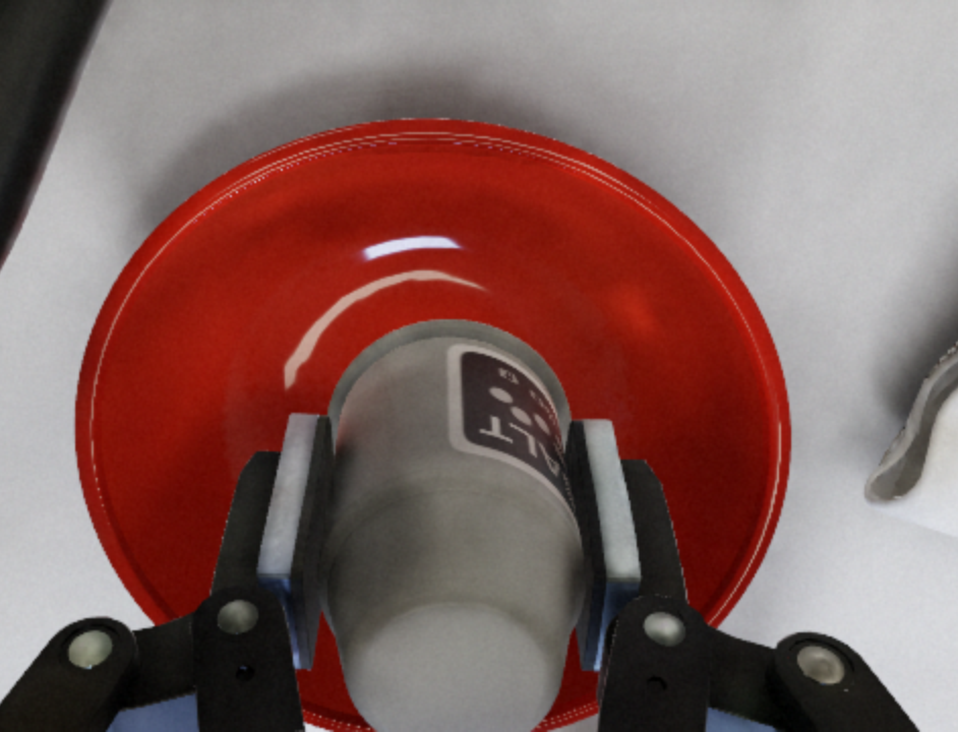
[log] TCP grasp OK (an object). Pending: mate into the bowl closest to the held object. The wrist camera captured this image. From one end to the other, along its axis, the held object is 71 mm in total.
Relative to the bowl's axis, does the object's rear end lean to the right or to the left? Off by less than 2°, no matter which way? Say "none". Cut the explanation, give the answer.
none
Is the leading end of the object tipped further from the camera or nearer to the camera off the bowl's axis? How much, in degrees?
0°
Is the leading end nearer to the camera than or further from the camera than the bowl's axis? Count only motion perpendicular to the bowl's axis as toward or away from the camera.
Nearer
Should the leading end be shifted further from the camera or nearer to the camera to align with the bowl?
Further
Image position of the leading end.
(448, 428)
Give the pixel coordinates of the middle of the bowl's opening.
(427, 479)
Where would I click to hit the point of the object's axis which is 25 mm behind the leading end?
(449, 495)
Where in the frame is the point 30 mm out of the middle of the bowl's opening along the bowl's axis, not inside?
(423, 555)
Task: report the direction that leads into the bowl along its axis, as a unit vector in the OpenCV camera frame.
[0.04, -0.40, 0.91]
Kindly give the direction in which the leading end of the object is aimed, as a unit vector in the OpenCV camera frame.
[0.03, -0.40, 0.92]
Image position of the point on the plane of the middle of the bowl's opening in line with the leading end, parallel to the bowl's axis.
(448, 374)
